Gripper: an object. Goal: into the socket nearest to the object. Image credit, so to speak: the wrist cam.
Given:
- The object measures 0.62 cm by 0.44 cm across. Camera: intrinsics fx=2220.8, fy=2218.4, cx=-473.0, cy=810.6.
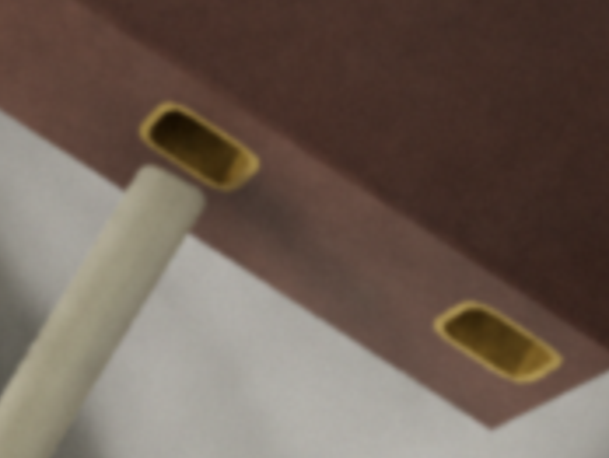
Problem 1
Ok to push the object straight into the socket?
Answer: No. Turn the object 8° clockwise, as seen from its back end. Then guide it straight in.

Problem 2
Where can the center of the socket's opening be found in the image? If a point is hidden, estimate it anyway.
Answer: x=198, y=147

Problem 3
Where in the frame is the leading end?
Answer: x=172, y=187

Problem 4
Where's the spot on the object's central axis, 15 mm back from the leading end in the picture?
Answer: x=84, y=331

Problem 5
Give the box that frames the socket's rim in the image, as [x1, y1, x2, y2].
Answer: [148, 110, 249, 184]

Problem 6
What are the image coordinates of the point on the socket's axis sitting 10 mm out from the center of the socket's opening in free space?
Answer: x=141, y=242

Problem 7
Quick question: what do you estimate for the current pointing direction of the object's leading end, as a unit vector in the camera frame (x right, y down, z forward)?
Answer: [0.53, -0.83, 0.15]

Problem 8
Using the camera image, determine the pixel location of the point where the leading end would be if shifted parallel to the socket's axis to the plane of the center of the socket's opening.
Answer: x=197, y=145
